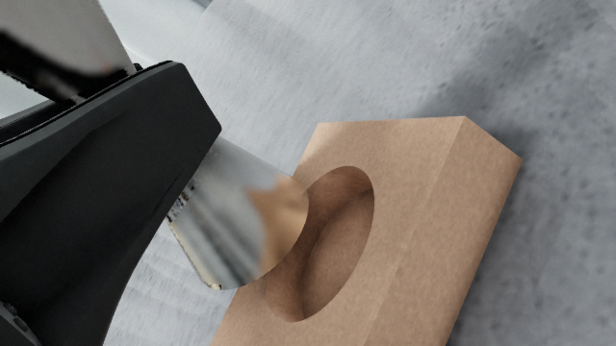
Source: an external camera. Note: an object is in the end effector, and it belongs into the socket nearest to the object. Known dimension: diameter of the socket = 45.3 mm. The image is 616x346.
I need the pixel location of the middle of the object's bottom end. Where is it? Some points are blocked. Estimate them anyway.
(250, 229)
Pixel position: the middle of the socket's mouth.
(315, 240)
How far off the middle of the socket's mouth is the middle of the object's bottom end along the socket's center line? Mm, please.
7 mm
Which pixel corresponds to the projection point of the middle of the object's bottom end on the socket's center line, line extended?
(293, 228)
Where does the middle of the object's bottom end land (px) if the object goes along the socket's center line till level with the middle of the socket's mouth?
(270, 239)
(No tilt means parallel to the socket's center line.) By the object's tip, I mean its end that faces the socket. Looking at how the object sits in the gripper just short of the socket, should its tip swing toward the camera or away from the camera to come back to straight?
Its tip should swing 13° toward the camera.
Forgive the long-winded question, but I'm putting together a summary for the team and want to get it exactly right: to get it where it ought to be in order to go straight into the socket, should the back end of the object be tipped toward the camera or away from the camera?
Away
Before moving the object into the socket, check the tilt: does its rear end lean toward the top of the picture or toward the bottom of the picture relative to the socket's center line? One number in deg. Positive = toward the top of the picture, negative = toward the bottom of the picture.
+14
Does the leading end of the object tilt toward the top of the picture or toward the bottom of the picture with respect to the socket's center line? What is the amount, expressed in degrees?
down, 14°
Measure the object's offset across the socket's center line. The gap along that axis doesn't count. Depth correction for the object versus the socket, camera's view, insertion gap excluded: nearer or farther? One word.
nearer
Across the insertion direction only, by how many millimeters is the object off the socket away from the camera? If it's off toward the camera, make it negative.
+25 mm
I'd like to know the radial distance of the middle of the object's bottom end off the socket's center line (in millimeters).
26 mm
